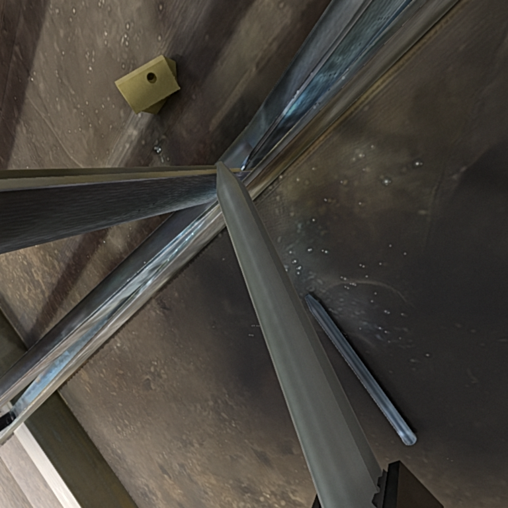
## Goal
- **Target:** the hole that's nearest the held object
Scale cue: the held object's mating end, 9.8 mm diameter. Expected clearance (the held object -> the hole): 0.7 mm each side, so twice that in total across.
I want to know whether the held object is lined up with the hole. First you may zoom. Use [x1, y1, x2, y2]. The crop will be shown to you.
[140, 40, 310, 210]
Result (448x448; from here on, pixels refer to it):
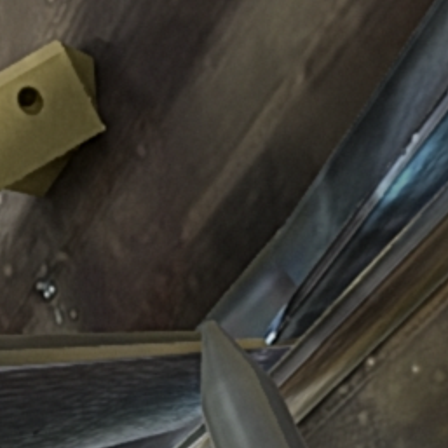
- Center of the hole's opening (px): (30, 100)
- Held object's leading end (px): (209, 326)
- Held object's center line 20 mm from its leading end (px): (227, 369)
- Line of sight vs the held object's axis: 31°
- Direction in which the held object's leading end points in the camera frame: [-0.29, -0.72, 0.64]
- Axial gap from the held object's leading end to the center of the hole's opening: 221.2 mm
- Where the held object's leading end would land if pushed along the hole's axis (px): (31, 101)
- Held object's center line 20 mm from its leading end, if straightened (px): (240, 365)

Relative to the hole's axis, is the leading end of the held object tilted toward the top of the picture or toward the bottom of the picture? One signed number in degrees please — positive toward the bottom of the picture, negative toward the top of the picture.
-1

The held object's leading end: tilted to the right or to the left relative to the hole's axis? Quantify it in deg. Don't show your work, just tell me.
9° right

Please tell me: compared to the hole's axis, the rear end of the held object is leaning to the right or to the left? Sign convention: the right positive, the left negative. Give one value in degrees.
-9

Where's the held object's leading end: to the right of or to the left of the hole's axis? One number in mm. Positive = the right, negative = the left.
0.4
